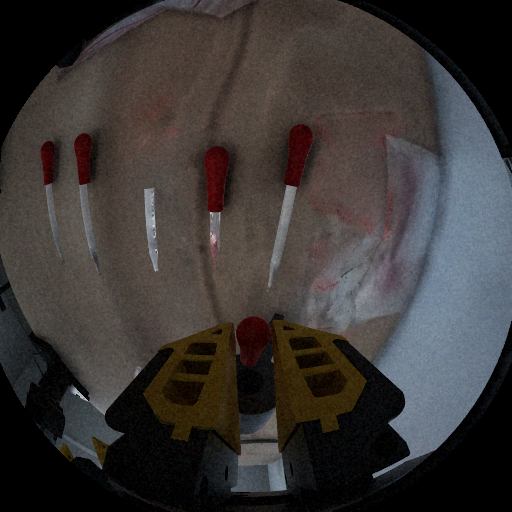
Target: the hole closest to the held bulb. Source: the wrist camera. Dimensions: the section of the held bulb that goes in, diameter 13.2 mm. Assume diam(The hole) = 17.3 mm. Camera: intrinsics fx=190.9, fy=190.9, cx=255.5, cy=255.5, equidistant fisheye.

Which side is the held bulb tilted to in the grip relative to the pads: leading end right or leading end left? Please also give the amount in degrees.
Left, 6°
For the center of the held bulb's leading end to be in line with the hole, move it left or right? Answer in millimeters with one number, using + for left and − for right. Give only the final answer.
-3.4
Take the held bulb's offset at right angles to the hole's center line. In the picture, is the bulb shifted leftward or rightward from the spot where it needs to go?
It's shifted leftward.
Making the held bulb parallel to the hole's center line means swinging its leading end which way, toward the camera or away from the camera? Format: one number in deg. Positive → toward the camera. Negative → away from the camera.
17
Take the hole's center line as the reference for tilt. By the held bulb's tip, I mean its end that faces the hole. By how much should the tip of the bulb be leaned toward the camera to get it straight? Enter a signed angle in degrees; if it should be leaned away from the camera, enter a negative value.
17°
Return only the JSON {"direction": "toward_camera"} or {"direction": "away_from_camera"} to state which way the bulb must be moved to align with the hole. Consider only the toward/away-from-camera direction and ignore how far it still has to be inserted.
{"direction": "toward_camera"}
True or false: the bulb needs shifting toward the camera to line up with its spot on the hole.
True
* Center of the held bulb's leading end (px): [248, 358]
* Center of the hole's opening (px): [249, 381]
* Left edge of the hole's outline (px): [234, 377]
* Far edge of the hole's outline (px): [252, 369]
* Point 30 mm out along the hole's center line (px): [257, 351]
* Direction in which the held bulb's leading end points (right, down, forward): [-0.09, 0.77, 0.63]
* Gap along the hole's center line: 10.0 mm
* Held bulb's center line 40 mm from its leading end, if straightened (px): [259, 306]
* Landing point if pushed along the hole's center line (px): [246, 367]
